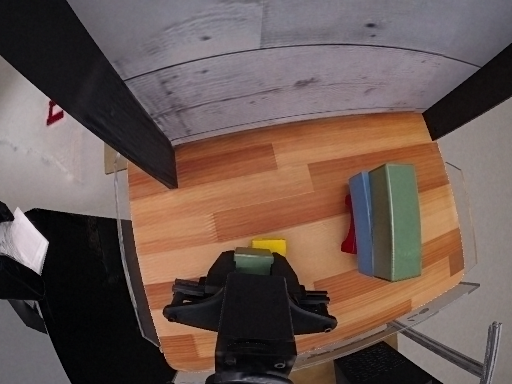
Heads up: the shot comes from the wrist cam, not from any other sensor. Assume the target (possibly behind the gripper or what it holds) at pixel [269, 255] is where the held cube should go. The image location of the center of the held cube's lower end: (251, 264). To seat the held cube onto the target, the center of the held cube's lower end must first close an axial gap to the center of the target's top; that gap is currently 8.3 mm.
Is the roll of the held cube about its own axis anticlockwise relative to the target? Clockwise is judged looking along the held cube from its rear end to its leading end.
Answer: No
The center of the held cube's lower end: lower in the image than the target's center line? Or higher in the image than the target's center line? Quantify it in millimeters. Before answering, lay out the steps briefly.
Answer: Leading end at (251, 264), target at (269, 255)
Gap along the axis ≈ 8.3 mm
Pushed straight on, it lands at (251, 263)
Its miss has a component of 7.5 px toward the bottom of the picture
Scale that way ≈ 1.13 px/mm
Offset = 7.5 / 1.13 = 6.6 mm
So: Lower, 6.6 mm
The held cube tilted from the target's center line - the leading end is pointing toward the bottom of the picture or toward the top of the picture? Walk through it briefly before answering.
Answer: Leading end at (251, 264)
20 mm back along its center line: (252, 271)
If it were straight, that would be at (252, 268)
The difference has a component of 2.8 px toward the bottom of the picture
At about 1.29 px/mm, that's 2.8 / 1.29 = 2.2 mm
Its rear end leans asin(2.2 / 20) = 6° that way, so its leading end points toward the top of the picture
So: Up
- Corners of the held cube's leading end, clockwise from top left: (235, 246), (270, 248), (267, 282), (233, 280)
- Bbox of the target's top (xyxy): [251, 238, 286, 272]
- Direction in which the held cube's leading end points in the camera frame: [-0.03, 0.06, 1.00]
